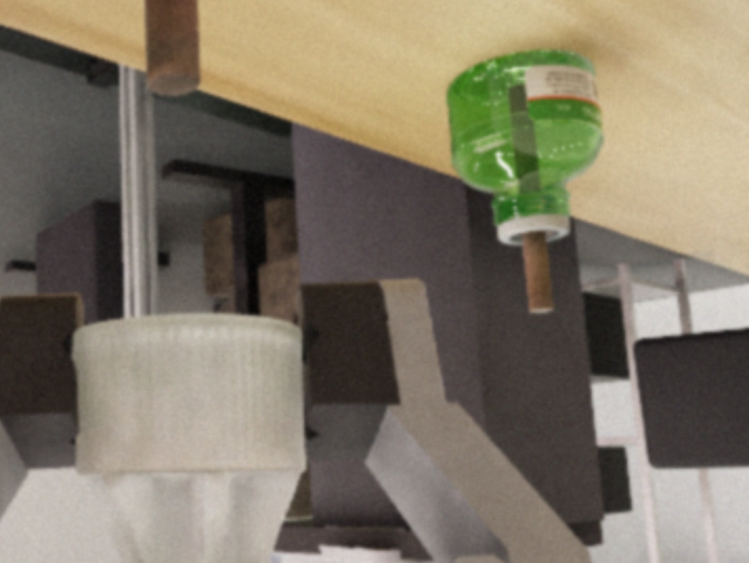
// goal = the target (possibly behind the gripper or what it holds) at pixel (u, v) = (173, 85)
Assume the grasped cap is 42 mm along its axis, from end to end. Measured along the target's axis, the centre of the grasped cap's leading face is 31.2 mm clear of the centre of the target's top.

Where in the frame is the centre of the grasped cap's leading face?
(185, 333)

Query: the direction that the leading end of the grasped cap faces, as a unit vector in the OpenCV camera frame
[-0.03, -0.99, 0.17]

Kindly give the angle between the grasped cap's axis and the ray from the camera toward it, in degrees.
80.7°

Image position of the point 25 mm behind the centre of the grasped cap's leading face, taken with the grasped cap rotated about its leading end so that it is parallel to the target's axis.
(191, 539)

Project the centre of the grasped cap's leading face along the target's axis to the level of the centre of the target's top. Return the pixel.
(177, 95)

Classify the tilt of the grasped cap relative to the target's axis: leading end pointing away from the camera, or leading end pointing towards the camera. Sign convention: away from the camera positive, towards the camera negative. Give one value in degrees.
0.5

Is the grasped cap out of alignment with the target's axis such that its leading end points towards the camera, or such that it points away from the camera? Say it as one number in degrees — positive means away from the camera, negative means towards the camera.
0.5

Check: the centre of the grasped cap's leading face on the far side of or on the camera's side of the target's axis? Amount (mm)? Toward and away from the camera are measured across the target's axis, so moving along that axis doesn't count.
Far side, 3.0 mm

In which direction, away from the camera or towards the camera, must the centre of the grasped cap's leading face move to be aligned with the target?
Towards

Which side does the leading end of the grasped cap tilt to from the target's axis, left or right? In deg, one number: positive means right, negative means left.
-0.3

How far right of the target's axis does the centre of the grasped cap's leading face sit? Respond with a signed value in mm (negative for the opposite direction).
0.5
